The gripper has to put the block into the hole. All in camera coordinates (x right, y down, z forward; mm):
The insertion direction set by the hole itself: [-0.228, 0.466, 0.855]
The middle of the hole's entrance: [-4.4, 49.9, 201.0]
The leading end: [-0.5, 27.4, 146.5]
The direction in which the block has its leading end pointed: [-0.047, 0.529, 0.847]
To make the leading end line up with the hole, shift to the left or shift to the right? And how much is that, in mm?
9.6 mm right

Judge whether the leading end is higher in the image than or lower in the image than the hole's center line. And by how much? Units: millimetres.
6.3 mm lower

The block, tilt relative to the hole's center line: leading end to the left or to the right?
Right

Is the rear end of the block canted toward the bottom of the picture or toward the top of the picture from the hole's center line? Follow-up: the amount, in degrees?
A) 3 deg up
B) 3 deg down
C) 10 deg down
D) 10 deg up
A
